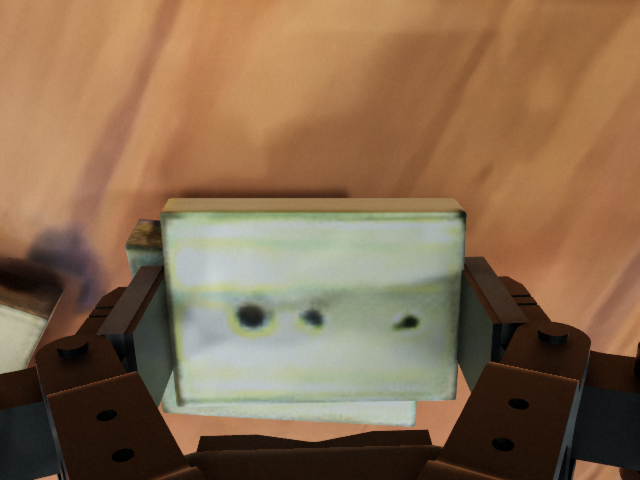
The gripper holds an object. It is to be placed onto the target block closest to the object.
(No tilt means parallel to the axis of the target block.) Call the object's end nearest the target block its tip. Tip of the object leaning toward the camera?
No

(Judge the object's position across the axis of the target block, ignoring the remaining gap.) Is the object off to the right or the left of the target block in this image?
The right

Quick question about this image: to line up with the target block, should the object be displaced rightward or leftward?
It should be displaced leftward.

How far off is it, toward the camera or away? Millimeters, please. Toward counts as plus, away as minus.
+15.7 mm

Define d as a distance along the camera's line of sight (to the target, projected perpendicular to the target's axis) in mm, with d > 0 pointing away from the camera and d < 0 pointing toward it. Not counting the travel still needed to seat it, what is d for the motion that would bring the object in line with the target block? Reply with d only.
15.7
